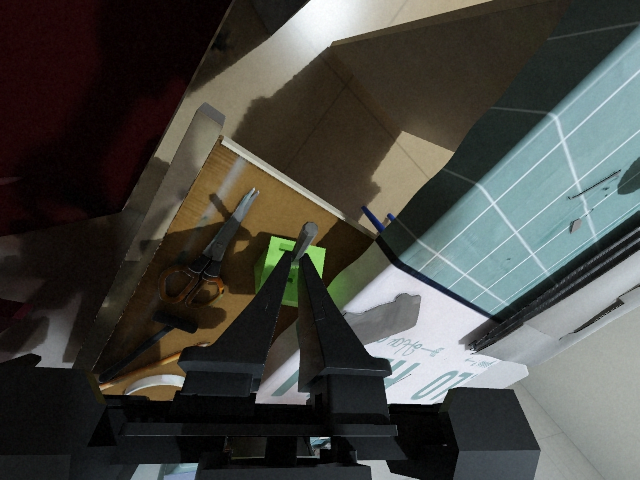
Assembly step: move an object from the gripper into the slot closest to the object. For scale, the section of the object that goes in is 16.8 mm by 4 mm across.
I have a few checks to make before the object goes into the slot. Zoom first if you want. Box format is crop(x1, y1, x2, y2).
crop(230, 210, 330, 310)
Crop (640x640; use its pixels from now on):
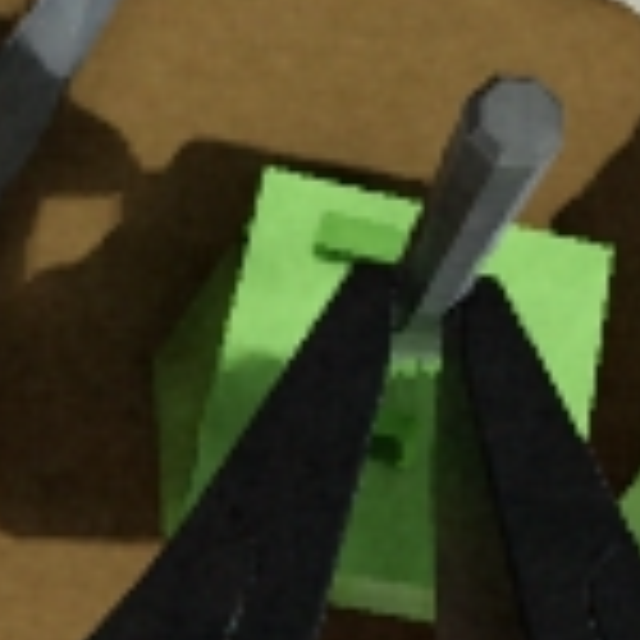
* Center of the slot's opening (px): [346, 428]
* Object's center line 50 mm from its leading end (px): [442, 259]
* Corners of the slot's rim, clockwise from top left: [280, 387], [422, 416], [412, 469], [268, 441]
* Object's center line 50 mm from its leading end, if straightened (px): [472, 225]
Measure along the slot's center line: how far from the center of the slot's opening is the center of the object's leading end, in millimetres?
Can't tell exactly from nearly end-on: about 30 to 53 mm. A look from the side would settle it.
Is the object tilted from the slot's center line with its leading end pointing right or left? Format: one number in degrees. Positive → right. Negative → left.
3
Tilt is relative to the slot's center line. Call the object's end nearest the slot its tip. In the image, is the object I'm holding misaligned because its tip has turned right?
Yes
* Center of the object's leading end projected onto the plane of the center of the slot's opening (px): [347, 425]
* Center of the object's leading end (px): [386, 363]
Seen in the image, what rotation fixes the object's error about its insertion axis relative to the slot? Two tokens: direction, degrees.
clockwise 10
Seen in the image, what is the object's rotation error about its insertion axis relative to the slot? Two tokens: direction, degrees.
anticlockwise 10
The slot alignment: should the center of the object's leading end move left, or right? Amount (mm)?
Left, 0.1 mm
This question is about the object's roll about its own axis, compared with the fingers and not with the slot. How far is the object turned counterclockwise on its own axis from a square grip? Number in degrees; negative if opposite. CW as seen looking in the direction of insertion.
6
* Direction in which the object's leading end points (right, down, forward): [-0.22, 0.29, 0.93]
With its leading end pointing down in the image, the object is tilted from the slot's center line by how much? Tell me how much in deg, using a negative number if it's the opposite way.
-4
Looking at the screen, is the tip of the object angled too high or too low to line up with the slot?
Too high
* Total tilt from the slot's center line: 5°
